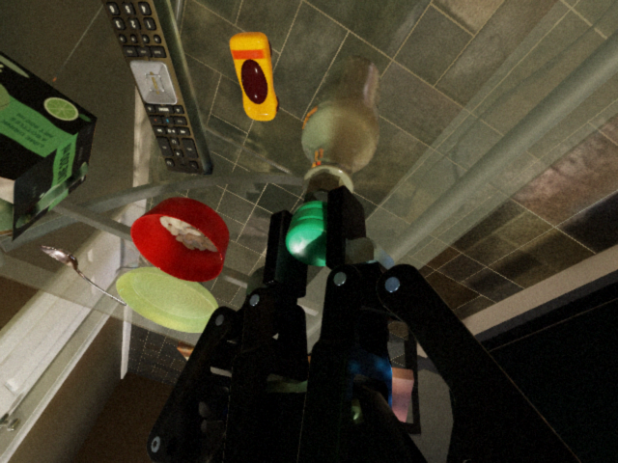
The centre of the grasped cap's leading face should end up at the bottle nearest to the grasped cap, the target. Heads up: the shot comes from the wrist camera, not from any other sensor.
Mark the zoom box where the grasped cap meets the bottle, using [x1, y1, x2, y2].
[250, 160, 350, 260]
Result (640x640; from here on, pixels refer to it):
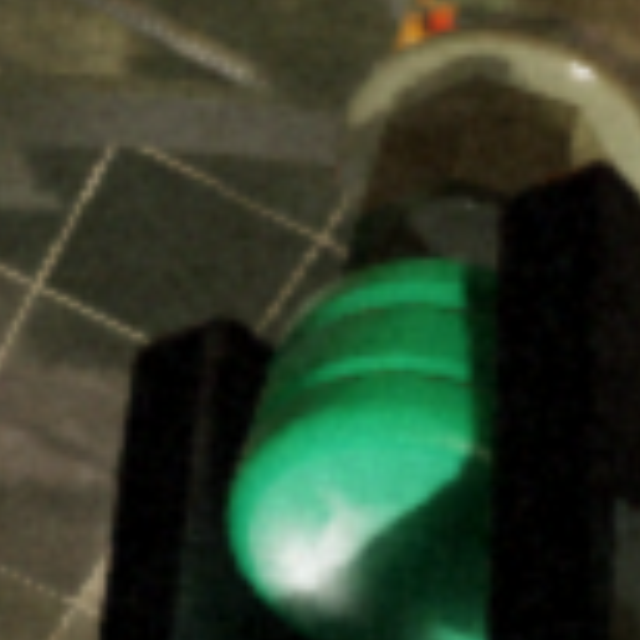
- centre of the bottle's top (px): (471,292)
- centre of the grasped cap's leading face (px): (451,394)
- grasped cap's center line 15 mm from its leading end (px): (416,543)
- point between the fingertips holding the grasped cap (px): (445,332)
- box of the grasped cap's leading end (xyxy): [275, 253, 631, 520]
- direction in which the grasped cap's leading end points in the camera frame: [0.18, -0.69, 0.70]
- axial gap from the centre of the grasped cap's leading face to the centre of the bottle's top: 9.7 mm
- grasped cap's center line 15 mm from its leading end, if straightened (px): (417,543)
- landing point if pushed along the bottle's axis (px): (471,309)
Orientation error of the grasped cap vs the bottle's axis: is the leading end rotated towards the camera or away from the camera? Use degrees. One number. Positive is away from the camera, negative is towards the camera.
-0.1
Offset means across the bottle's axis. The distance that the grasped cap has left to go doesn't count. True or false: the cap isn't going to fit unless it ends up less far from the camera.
True
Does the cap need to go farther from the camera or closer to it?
Closer to the camera, by 1.7 mm.
